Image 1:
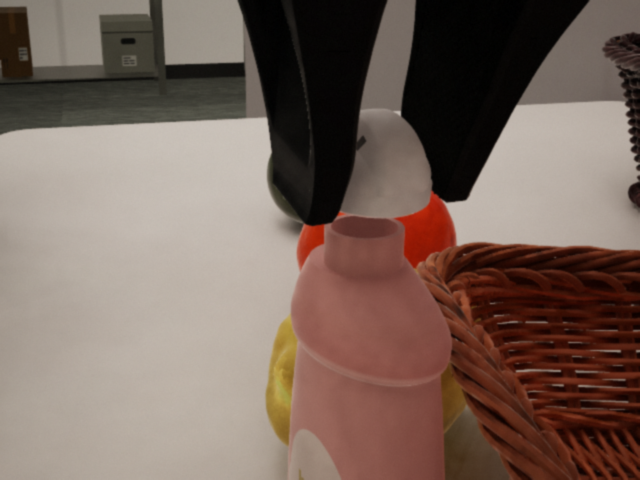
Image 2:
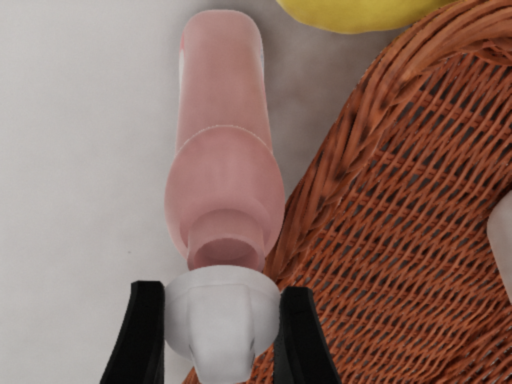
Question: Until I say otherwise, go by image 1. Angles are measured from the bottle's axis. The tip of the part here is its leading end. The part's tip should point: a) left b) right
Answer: b

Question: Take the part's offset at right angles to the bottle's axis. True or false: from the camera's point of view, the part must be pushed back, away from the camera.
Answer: True

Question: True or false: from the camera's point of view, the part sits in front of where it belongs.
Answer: True

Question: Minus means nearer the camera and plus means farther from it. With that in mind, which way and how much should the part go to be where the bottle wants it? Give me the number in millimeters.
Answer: +3.6 mm

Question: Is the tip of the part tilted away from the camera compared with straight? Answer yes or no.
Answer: yes

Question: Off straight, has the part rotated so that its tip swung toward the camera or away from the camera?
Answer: Away from the camera

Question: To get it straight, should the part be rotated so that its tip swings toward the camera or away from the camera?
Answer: Toward the camera
